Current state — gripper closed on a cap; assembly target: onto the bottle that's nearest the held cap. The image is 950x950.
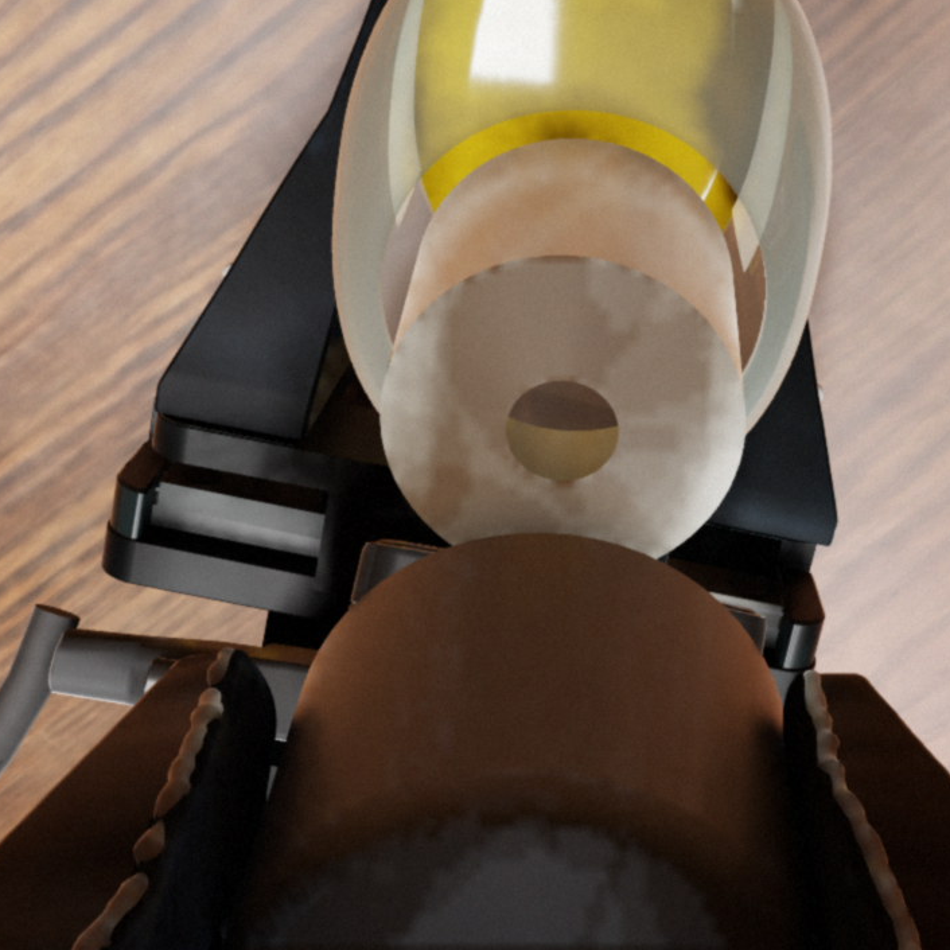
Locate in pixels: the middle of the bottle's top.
x=562, y=431
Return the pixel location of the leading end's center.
x=540, y=757
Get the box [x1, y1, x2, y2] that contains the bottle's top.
[380, 262, 745, 586]
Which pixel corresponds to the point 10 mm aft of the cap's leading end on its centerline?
x=533, y=855
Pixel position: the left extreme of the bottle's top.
x=376, y=415
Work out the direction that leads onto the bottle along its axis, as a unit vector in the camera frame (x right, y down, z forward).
[0.01, -0.38, 0.93]
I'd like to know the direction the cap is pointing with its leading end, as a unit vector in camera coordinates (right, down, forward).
[0.00, -0.29, 0.96]
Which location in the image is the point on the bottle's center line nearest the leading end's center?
x=551, y=559
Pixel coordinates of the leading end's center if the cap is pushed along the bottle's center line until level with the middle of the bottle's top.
x=552, y=610
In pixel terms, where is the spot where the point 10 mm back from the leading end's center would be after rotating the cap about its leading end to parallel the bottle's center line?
x=531, y=869
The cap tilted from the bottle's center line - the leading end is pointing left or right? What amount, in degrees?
0 deg
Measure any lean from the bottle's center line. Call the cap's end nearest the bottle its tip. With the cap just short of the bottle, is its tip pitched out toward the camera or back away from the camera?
Back away from the camera
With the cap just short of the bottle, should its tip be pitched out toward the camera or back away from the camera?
Out toward the camera
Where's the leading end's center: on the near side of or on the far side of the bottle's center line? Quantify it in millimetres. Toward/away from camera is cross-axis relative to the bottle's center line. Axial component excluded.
15 mm to the far side
